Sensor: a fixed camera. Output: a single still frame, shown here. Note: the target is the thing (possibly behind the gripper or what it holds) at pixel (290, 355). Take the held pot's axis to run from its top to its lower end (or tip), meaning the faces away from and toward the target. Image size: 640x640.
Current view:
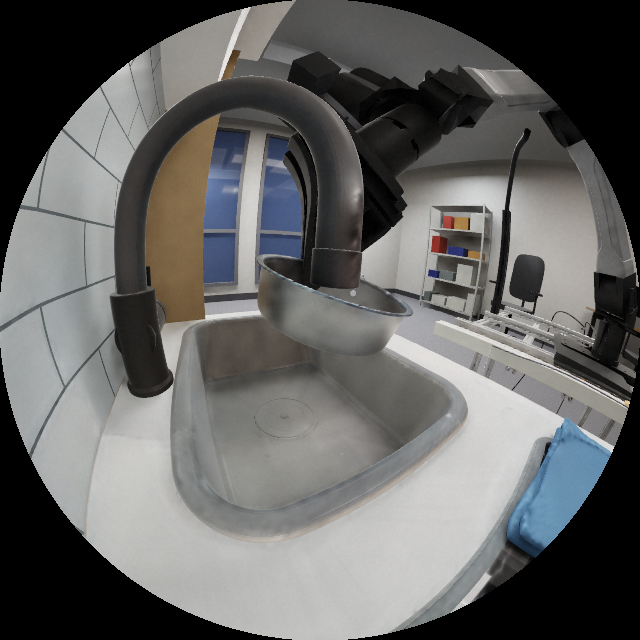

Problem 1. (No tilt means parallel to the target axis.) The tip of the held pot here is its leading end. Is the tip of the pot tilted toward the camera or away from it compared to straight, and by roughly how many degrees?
Away from the camera, 4.4°
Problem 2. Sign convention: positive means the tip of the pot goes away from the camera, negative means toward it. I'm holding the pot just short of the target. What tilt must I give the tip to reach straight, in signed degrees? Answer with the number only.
-4.4
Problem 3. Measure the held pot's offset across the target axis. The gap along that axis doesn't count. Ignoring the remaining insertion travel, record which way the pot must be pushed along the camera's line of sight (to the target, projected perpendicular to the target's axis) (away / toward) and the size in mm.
Away, 21.4 mm
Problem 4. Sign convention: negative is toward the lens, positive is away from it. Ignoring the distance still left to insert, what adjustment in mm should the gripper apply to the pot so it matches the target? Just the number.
21.4
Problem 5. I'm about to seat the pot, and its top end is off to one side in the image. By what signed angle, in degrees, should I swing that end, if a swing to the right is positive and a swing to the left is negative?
-14.1°
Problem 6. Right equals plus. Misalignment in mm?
21.4 mm
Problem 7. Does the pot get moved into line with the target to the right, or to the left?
left
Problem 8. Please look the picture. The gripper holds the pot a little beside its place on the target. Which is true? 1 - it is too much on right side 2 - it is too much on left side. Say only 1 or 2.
1
